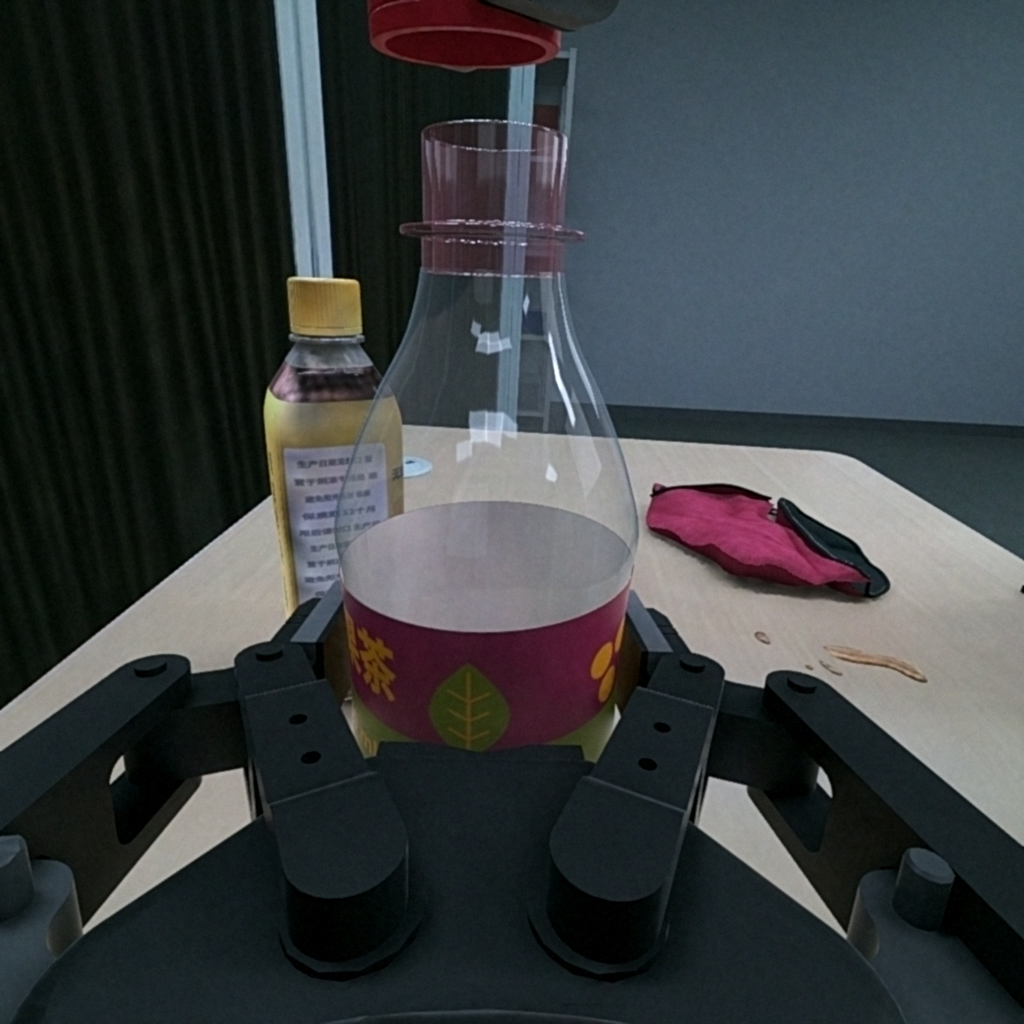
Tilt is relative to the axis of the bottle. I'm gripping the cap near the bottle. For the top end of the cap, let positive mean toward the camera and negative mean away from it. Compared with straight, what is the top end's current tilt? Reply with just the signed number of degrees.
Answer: 6
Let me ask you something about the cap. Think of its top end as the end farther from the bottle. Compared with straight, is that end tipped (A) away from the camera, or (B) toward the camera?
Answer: B
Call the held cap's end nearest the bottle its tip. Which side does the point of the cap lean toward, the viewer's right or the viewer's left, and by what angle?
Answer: The viewer's right, 2°
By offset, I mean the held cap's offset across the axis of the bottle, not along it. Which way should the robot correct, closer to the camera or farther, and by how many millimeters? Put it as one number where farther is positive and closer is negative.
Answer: +2 mm
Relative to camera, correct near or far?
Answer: Far
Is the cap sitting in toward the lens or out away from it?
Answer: in
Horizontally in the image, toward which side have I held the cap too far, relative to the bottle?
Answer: The left.
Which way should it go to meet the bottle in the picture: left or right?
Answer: Right
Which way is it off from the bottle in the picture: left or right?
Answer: Left
